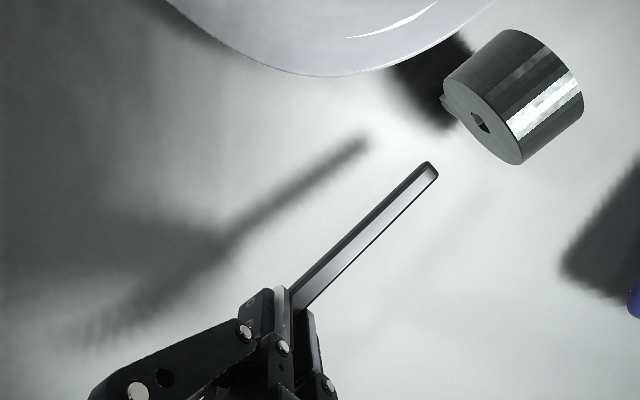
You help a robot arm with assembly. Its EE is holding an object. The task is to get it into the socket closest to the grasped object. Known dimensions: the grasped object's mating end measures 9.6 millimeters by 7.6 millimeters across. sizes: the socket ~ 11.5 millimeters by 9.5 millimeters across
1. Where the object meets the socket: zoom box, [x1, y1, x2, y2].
[350, 80, 550, 280]
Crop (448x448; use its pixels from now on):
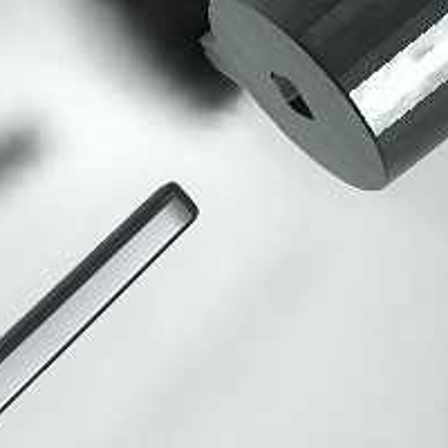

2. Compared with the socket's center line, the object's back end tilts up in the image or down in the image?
down

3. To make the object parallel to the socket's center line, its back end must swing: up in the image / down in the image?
up

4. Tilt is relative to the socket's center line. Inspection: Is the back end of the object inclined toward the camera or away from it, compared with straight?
The back end is inclined 9° toward the camera.

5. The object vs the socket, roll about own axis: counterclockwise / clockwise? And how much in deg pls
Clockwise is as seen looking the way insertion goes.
counterclockwise, 14°

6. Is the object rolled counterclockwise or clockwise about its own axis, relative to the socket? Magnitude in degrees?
counterclockwise, 14°

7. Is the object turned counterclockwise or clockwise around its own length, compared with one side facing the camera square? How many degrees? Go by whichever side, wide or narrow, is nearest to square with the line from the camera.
clockwise, 20°

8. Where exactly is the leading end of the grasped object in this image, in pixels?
(186, 194)

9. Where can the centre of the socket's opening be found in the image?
(291, 96)

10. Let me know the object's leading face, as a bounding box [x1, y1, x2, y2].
[170, 178, 203, 210]

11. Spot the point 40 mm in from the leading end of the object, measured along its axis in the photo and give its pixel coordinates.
(44, 331)

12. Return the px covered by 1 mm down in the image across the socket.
5.0

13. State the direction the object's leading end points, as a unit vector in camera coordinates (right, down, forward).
[0.72, -0.69, 0.03]

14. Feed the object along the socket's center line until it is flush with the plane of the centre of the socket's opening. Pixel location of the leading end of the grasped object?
(301, 101)
